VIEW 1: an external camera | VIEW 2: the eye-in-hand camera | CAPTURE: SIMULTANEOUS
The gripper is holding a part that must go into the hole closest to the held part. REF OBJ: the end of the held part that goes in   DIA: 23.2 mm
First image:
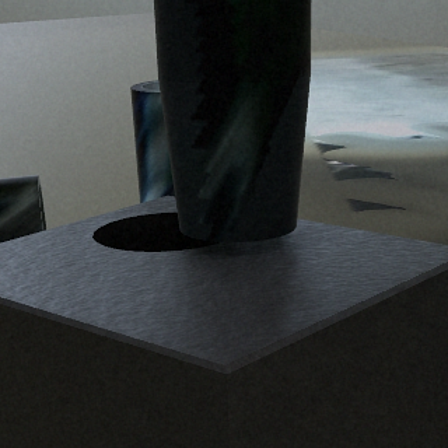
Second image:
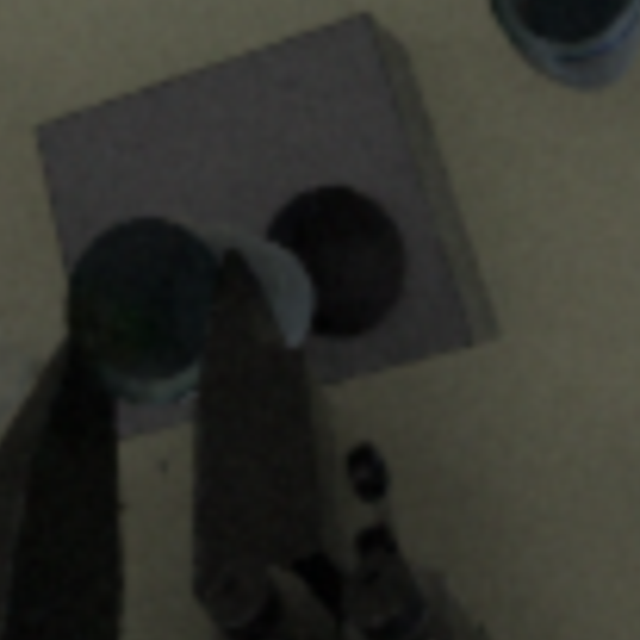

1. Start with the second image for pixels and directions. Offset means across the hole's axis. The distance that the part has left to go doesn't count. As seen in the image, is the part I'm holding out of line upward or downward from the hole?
downward
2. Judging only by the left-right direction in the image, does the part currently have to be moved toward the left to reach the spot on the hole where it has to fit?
No
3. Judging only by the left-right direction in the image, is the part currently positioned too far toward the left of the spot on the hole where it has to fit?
Yes
